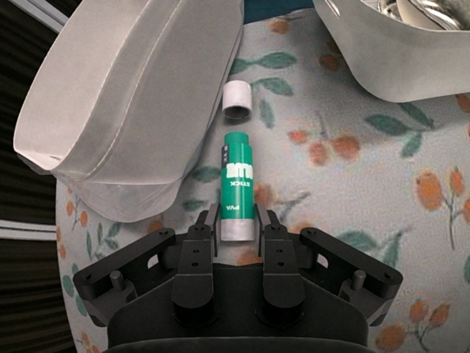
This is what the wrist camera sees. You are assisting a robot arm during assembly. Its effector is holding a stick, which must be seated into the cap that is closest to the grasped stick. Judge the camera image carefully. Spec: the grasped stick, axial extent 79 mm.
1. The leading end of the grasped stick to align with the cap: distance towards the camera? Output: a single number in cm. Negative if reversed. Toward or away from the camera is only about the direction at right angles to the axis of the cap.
0.22
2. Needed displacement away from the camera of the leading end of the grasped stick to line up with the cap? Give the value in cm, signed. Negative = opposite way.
-0.22
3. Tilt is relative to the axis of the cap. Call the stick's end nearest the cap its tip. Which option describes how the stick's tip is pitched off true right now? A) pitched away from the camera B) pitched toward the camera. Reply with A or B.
A
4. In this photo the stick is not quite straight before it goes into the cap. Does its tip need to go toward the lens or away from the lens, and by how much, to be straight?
Toward the lens, 4°
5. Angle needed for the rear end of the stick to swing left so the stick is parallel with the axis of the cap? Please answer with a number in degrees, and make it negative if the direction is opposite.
1
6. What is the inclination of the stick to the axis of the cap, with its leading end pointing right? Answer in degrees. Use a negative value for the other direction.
-1
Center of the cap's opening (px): (237, 112)
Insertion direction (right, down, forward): [0.02, -0.98, 0.19]
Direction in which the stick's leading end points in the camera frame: [-0.01, -0.96, 0.27]
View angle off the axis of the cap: 62°
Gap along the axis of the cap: 2.08 cm
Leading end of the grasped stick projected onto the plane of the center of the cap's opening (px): (236, 113)
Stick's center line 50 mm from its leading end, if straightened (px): (235, 200)
